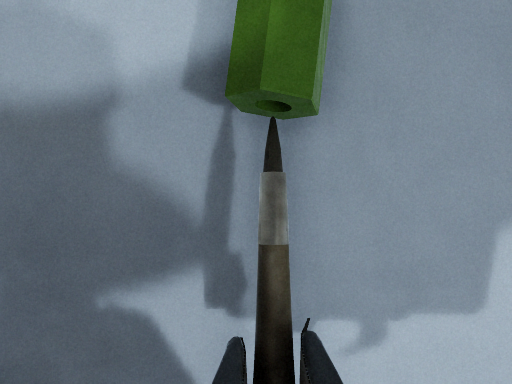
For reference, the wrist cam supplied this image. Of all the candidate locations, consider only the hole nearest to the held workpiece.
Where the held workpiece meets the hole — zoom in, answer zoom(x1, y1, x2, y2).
zoom(190, 60, 330, 200)
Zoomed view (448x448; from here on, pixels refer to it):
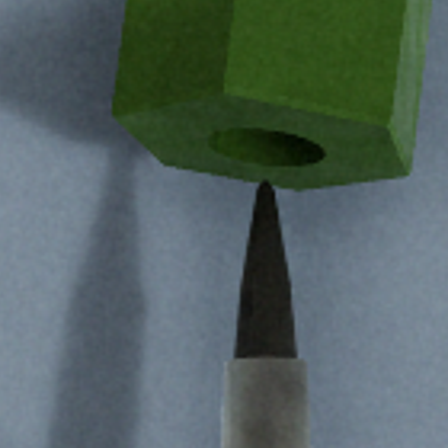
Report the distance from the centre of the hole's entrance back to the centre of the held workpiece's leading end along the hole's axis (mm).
1.4
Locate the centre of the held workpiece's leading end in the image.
[265, 177]
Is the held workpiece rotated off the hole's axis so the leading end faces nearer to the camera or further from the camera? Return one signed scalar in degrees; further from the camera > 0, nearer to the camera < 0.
1
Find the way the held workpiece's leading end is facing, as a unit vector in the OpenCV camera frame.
[0.00, -1.00, 0.08]
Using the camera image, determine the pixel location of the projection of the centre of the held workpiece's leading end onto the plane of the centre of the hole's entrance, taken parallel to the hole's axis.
[267, 162]
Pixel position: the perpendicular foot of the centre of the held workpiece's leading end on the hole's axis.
[263, 164]
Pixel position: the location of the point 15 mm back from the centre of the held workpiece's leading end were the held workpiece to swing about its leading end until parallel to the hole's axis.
[244, 341]
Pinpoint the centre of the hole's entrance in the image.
[265, 148]
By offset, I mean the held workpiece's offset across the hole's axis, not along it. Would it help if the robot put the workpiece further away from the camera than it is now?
No
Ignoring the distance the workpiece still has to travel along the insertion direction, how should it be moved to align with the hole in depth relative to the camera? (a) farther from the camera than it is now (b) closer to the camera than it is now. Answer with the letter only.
b
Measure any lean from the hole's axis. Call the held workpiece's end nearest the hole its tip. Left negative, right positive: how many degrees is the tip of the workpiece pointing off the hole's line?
-7°
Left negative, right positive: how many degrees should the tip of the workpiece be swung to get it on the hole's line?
7°
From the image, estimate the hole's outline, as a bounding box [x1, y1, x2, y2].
[206, 128, 325, 166]
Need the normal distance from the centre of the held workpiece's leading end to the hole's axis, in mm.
4.3
